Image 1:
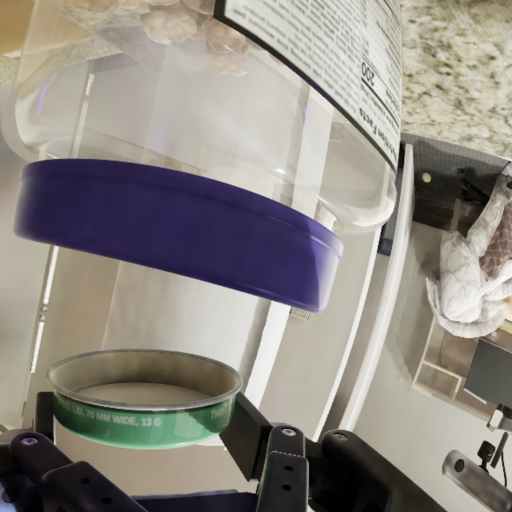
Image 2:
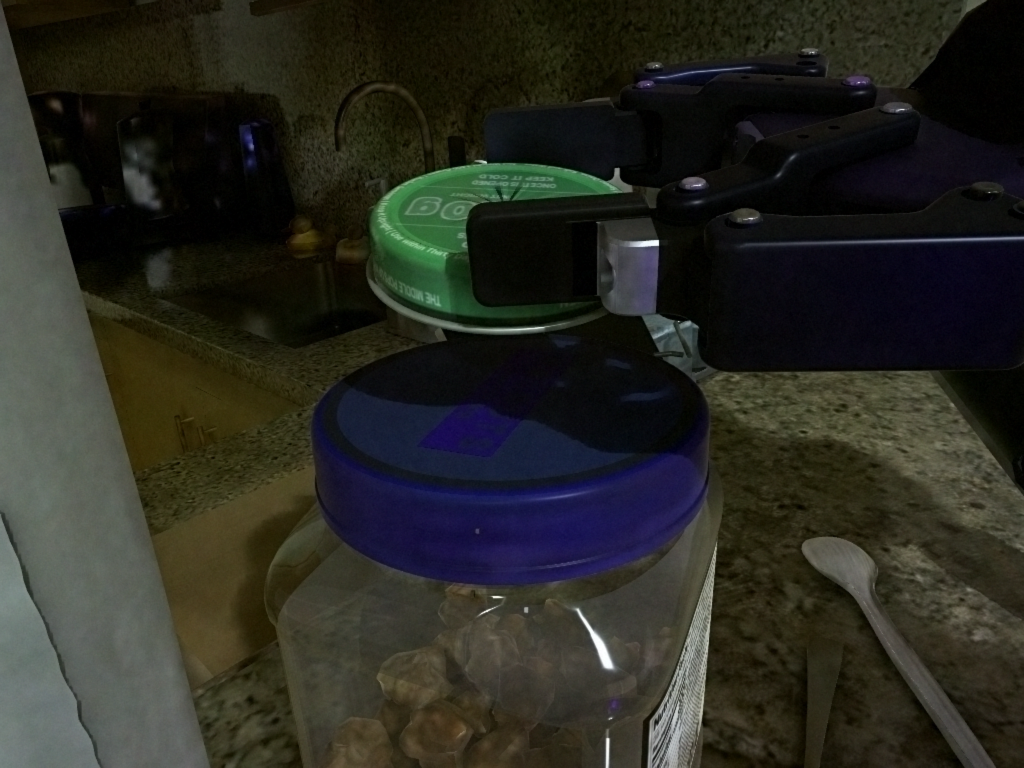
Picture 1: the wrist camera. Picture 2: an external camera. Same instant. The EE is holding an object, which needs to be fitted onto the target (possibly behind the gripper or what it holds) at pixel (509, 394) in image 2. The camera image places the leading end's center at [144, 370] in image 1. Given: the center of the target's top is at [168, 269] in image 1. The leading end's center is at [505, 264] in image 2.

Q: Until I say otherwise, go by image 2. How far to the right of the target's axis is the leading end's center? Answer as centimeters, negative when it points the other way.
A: 0.0
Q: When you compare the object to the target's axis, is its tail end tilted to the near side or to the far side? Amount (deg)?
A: 13° to the near side
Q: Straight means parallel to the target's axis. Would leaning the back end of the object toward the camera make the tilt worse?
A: Yes
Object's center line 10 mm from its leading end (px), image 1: [143, 395]
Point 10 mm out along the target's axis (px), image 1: [162, 296]
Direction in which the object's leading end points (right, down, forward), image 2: [0.00, 0.81, 0.58]
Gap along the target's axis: 3.9 cm
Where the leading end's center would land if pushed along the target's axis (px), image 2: [510, 394]
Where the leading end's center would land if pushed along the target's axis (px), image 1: [169, 269]
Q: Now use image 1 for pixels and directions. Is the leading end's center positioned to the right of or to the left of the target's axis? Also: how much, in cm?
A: 0.0 cm
